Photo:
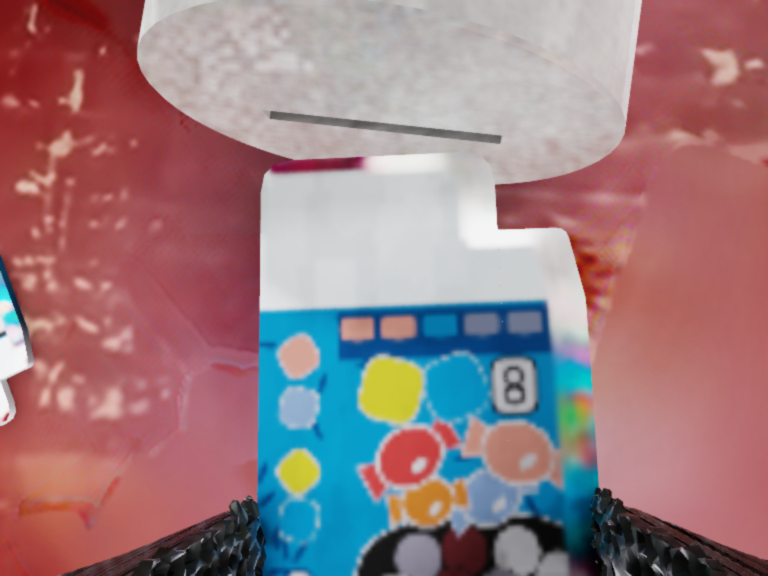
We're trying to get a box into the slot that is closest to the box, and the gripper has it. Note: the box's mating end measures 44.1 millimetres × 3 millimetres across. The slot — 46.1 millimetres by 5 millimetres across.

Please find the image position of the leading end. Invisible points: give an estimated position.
x=375, y=158
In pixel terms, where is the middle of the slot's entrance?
x=380, y=126
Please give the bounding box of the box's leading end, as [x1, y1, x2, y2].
[270, 149, 481, 166]
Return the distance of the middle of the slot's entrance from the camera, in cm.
11.5 cm
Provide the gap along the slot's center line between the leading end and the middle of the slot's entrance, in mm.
6.3 mm
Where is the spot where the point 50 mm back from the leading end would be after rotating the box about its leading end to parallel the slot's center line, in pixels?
x=336, y=419
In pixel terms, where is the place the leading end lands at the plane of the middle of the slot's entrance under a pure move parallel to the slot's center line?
x=379, y=126
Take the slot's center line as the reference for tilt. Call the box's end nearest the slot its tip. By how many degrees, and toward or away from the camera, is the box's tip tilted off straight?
5.8 degrees, away from the camera.
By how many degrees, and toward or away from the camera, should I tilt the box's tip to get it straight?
5.8 degrees, toward the camera.
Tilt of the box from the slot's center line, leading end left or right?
Left
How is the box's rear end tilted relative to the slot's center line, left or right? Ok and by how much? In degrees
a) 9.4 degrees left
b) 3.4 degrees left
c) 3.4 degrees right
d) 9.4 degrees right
d
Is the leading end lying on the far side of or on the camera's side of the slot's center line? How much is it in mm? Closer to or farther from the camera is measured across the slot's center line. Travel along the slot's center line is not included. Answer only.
Camera's side, 0.2 mm
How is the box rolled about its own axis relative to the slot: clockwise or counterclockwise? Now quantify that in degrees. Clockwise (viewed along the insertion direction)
Clockwise, 1.2 degrees
